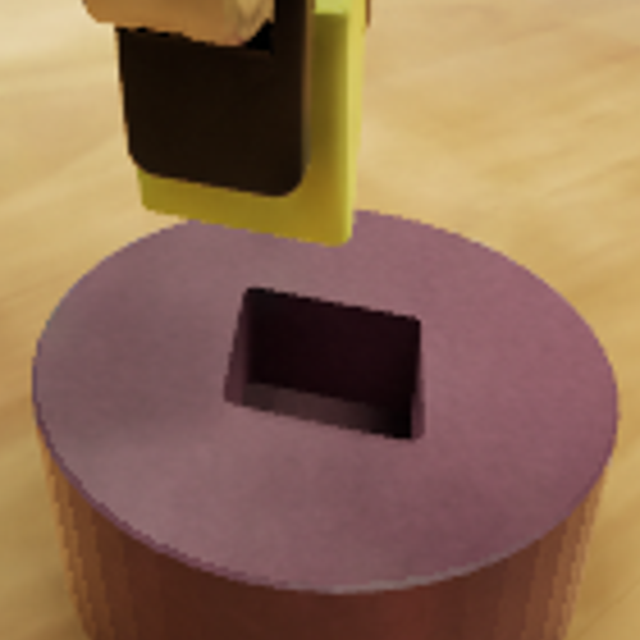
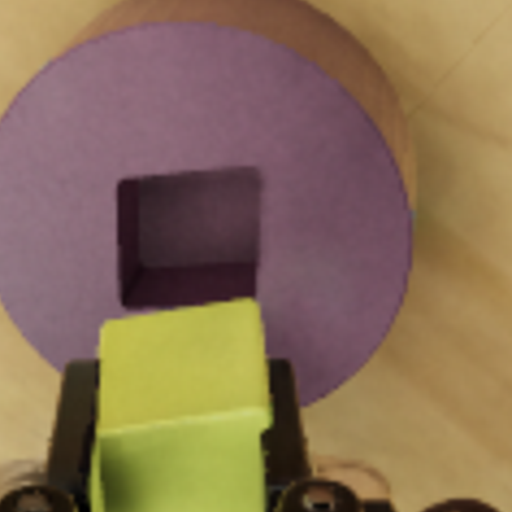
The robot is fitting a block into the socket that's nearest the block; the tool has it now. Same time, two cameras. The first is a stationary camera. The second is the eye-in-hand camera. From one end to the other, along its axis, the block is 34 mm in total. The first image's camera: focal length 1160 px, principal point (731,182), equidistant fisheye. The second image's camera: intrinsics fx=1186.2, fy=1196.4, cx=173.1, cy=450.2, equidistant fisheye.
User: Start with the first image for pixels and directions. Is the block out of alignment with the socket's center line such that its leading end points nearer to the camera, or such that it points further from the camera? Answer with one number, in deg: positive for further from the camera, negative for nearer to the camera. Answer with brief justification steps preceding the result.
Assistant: Leading end at (256,162)
10 mm back along its center line: (253,102)
If it were straight, that would be at (260,95)
The difference has a component of 5.8 px nearer to the camera
At about 3.42 px/mm, that's 5.8 / 3.42 = 1.7 mm
Its back end leans asin(1.7 / 10) = 10° that way, so its leading end points further from the camera
Answer: +10

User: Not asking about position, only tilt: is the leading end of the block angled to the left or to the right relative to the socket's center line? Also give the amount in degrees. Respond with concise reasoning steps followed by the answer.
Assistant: Leading end at (256,162)
10 mm back along its center line: (253,102)
If it were straight, that would be at (260,95)
The difference has a component of 5.4 px to the left
At about 7.48 px/mm, that's 5.4 / 7.48 = 0.7 mm
Its back end leans asin(0.7 / 10) = 4° that way, so its leading end points to the right
Answer: Right, 4°
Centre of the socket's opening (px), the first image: (327,359)
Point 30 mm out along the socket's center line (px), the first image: (337,190)
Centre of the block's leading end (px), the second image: (180,374)
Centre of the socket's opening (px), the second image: (188,240)
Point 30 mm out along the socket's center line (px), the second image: (159,308)
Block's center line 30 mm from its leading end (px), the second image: (179,474)
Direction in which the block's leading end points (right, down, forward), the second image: [0.01, -0.60, 0.80]
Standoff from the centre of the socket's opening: 34.8 mm
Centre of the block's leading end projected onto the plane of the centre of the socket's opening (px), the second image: (210,289)
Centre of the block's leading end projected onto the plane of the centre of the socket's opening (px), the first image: (252,364)

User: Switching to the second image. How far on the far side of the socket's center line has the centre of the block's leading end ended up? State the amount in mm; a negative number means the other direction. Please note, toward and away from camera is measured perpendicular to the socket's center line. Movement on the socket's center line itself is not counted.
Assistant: +8.7

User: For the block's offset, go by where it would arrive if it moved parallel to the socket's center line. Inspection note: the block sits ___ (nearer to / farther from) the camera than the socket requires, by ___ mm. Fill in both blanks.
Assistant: Farther from, 8.7 mm
